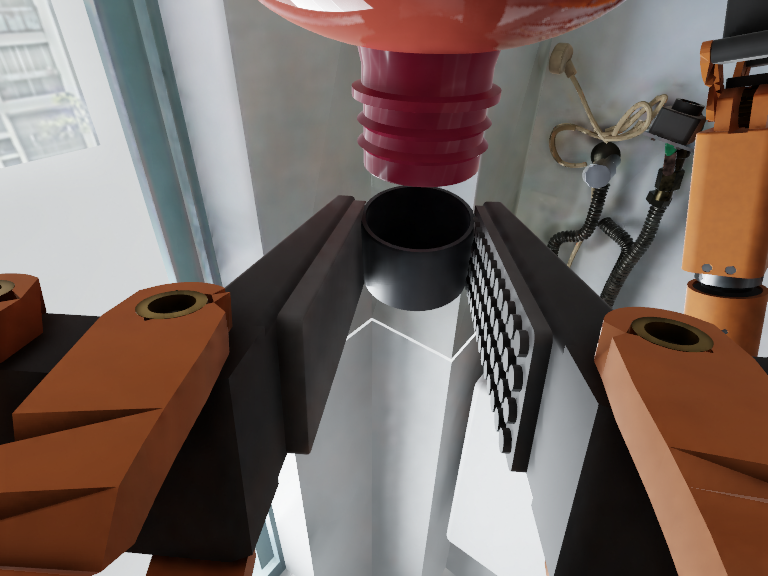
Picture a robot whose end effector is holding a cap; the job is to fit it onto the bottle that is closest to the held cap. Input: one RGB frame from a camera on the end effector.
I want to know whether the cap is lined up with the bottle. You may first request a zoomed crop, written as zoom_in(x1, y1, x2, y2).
zoom_in(290, 90, 530, 330)
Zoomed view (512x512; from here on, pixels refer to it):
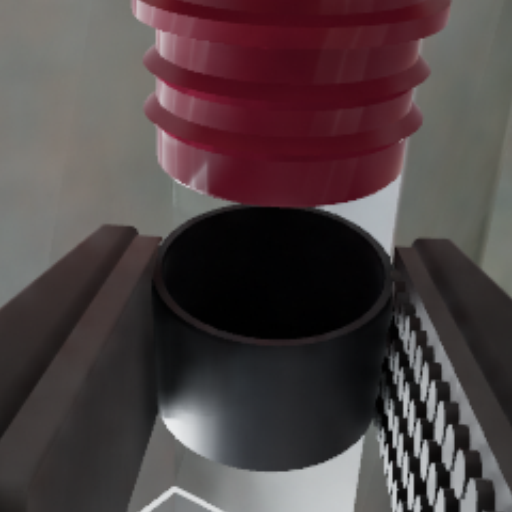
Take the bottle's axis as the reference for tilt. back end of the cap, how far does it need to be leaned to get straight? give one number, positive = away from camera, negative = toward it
-10°
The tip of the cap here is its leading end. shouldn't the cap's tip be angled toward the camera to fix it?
no
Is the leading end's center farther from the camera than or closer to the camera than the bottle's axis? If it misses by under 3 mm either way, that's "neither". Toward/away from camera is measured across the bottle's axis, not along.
farther
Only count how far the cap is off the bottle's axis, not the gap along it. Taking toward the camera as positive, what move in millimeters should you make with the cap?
7.0 mm
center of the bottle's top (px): [279, 163]
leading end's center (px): [272, 267]
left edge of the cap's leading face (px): [149, 260]
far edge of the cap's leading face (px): [277, 200]
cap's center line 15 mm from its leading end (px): [265, 373]
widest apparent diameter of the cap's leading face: 249 px
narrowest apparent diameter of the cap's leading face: 148 px
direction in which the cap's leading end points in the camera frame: [0.00, -0.71, -0.71]
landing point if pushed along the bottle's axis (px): [281, 138]
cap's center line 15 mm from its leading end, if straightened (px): [265, 387]
